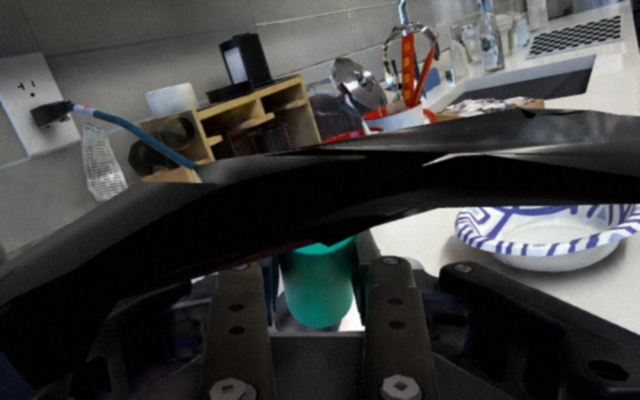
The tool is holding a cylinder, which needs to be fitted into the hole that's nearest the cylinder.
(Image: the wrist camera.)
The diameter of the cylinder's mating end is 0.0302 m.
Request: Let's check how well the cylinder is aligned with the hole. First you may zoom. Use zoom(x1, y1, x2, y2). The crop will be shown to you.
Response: zoom(210, 220, 390, 400)
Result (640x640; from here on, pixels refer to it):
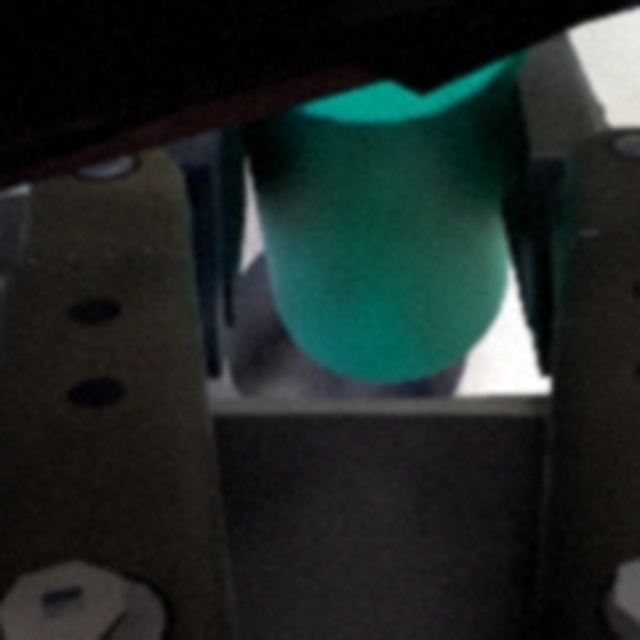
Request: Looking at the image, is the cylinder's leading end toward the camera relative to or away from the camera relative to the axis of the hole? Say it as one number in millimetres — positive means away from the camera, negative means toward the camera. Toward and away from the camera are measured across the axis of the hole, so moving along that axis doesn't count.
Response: 2.8
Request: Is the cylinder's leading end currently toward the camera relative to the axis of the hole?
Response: no
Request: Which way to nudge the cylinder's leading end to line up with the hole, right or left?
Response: left
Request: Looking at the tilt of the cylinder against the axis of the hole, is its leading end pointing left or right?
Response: right
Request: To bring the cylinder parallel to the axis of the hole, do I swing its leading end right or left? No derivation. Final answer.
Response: left
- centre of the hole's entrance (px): [347, 331]
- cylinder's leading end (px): [390, 270]
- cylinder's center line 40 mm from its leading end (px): [377, 102]
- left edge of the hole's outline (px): [225, 311]
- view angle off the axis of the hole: 23 degrees
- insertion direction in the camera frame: [-0.08, 0.61, 0.79]
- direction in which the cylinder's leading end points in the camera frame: [0.03, 0.62, 0.78]
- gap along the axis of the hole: 14.2 mm
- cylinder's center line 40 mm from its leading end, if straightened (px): [419, 106]
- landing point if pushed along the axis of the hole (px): [382, 316]
